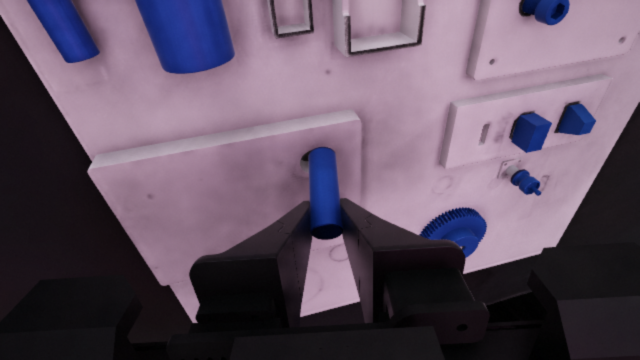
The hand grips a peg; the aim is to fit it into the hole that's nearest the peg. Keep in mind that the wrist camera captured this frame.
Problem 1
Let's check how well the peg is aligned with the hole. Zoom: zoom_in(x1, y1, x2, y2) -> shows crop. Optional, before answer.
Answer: zoom_in(250, 70, 430, 250)
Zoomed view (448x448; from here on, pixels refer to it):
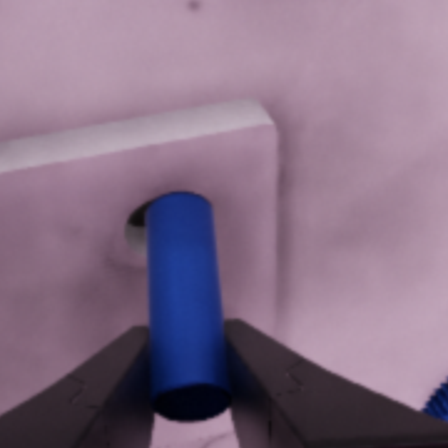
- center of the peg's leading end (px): (179, 213)
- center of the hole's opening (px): (159, 228)
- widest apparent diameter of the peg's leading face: 68 px
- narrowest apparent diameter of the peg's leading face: 45 px
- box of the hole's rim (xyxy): [124, 198, 193, 257]
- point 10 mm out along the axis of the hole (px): (168, 252)
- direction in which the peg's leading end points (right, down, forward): [-0.04, -0.80, 0.61]
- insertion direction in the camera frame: [-0.23, -0.60, 0.77]
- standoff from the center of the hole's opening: 7.1 mm
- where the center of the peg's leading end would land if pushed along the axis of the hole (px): (172, 197)

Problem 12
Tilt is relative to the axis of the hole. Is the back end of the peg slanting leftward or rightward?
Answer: It slants leftward.

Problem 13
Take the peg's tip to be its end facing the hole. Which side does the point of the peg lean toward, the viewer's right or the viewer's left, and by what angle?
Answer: The viewer's right, 15°

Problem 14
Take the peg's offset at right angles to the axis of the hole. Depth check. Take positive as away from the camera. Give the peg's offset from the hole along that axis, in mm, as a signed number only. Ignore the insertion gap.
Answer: -7.2

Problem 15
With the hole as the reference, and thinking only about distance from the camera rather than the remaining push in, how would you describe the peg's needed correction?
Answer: Further from the camera

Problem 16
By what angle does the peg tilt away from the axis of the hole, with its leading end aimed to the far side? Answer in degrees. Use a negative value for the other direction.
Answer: -11

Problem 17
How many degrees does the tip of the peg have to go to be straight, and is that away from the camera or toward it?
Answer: 11°, away from the camera
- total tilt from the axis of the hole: 18°
